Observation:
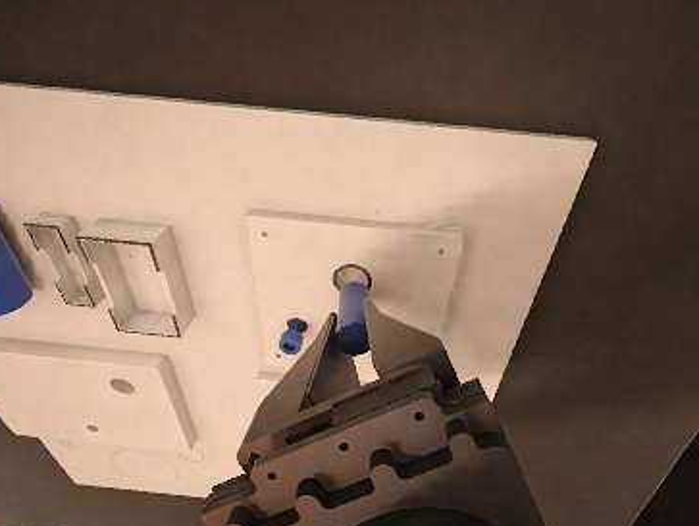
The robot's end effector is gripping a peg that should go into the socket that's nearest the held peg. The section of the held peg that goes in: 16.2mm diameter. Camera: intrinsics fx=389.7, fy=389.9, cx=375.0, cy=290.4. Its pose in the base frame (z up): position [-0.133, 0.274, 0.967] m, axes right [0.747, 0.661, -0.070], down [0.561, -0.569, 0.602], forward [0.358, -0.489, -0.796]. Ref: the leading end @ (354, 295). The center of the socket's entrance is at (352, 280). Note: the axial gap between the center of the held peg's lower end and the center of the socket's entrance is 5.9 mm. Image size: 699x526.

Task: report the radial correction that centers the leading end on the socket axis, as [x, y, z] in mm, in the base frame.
[-4.9, 2.9, 0.0]
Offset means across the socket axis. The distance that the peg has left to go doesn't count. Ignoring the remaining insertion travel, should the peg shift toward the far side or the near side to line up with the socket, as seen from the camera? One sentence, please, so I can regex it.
It should shift toward the near side.
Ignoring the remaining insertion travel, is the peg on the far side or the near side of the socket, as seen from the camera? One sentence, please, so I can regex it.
It is on the far side.
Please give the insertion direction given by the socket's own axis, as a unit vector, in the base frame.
[0.00, 0.00, -1.00]
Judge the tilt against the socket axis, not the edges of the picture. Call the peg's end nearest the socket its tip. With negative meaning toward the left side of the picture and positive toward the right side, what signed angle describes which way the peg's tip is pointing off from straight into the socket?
-4°
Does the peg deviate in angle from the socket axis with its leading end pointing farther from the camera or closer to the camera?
farther
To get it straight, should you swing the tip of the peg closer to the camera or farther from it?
closer
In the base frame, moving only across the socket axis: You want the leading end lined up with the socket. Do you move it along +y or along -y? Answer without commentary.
+y
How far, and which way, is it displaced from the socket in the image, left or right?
3 mm right
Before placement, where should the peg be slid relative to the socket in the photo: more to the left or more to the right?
It should be slid more to the left.
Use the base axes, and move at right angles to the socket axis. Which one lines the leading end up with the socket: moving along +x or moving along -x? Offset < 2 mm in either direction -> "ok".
-x
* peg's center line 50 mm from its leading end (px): (355, 340)
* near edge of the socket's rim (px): (354, 267)
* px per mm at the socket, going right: 1.8
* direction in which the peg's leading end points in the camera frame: [-0.06, -0.37, 0.93]
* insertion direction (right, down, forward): [0.07, -0.60, 0.80]
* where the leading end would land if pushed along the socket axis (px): (355, 288)
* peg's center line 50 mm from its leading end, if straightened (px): (341, 365)
